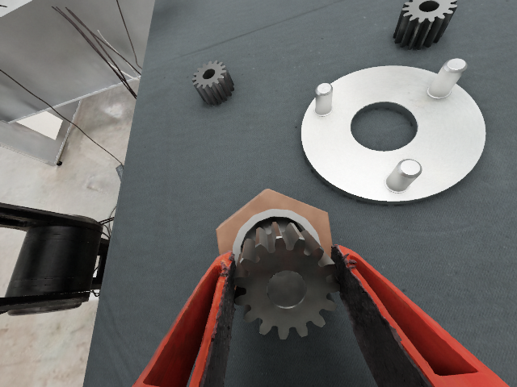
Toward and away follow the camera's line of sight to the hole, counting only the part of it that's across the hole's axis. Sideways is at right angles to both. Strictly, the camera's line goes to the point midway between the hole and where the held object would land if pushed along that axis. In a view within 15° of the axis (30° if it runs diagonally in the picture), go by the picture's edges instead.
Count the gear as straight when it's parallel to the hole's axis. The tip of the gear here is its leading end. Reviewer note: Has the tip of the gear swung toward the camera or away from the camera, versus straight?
The tip has swung 3° toward the camera.
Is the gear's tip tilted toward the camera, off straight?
Yes.
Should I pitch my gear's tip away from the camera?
Yes.
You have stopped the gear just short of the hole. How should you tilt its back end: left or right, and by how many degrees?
Right, 6°
